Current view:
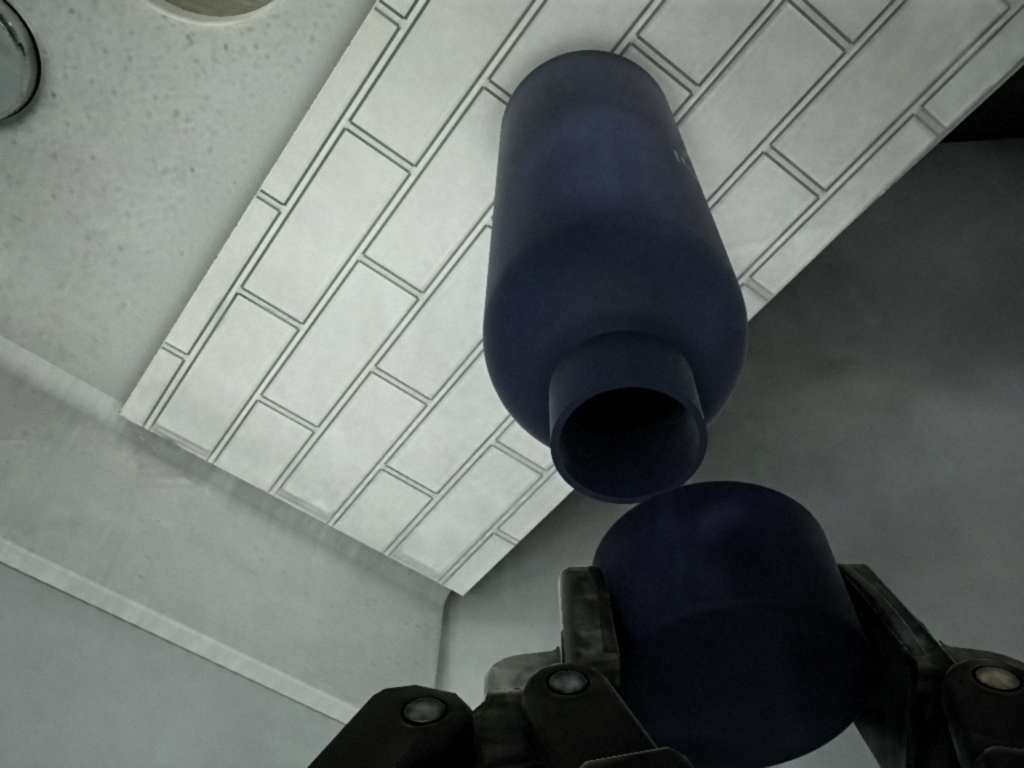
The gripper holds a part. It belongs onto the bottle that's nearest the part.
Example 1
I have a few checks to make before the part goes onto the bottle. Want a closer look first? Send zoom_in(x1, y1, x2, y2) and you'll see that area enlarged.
zoom_in(430, 160, 1020, 750)
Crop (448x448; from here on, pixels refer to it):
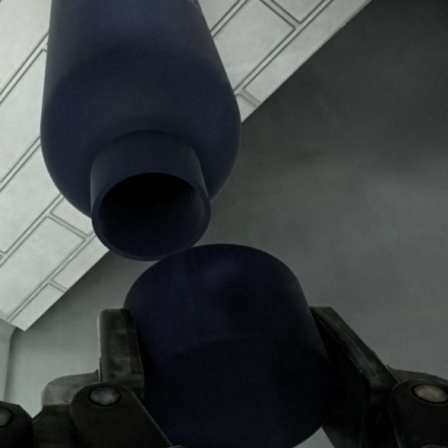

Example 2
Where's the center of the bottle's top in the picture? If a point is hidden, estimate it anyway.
x=150, y=216

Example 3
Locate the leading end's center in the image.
x=211, y=309

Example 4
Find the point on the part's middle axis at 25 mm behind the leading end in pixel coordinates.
x=231, y=396

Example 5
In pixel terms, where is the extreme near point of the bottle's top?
x=141, y=167

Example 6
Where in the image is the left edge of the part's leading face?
x=123, y=322

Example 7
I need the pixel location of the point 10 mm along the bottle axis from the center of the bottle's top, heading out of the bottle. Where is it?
x=153, y=237

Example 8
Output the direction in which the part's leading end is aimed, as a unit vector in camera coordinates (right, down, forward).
[0.01, -0.56, 0.83]

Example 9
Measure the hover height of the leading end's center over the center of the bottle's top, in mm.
51 mm

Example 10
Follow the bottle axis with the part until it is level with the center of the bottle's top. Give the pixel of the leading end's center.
x=184, y=186

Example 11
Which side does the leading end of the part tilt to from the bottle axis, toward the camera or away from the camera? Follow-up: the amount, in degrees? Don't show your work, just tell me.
0°

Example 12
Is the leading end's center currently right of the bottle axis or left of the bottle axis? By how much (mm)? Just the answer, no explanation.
right, 12 mm

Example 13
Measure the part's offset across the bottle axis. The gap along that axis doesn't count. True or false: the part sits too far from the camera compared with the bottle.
False

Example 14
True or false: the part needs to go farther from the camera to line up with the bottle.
True

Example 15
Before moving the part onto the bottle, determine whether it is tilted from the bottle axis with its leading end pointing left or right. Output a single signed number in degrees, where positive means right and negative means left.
-1

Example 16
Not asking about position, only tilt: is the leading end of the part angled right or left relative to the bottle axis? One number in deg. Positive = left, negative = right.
1

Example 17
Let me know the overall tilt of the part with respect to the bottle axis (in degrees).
1°
